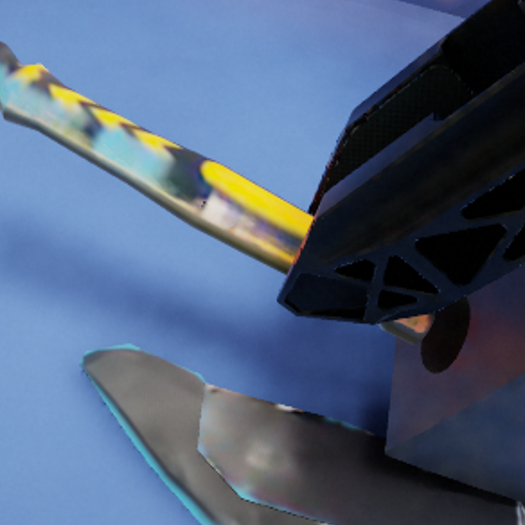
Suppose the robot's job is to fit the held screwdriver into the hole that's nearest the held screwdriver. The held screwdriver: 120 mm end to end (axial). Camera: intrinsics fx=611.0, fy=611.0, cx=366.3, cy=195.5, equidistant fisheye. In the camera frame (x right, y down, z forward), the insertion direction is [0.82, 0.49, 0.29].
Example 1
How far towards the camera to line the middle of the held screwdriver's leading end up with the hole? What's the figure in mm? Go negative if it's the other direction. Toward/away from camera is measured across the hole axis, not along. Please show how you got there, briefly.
Leading end at (422, 309), hole at (444, 331)
Gap along the axis ≈ 8.7 mm
Pushed straight in, it lands at (452, 324)
Its miss has a component of 3.8 px towards the camera
Scale that way ≈ 2.13 px/mm
Offset = 3.8 / 2.13 = 1.8 mm
Answer: -1.8

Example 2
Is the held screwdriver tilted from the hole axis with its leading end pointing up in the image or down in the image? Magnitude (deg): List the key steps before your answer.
Leading end at (422, 309)
50 mm back along its center line: (223, 204)
If it were straight, that would be at (225, 202)
The difference has a component of 3.1 px down in the image
At about 4.91 px/mm, that's 3.1 / 4.91 = 0.6 mm
Its back end leans asin(0.6 / 50) = 1° that way, so its leading end points up in the image
Answer: Up, 1°

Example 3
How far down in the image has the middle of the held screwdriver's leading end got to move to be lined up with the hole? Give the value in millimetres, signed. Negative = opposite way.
2.2

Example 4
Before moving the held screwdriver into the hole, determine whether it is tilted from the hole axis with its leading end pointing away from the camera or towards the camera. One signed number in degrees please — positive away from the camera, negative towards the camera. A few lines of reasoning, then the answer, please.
If it were straight, the held screwdriver would be seen about 63° from end-on
It's seen about 65° from end-on
Its back end leans 65 - 63 = 2° away from the camera, so its leading end points towards the camera
Answer: -2

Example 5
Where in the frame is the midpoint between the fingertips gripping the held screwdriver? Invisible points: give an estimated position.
(297, 268)

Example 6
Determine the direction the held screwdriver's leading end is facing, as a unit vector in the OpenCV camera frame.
[0.84, 0.48, 0.26]

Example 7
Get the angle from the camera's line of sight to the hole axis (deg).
60°

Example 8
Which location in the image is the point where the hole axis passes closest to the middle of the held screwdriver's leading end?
(415, 316)
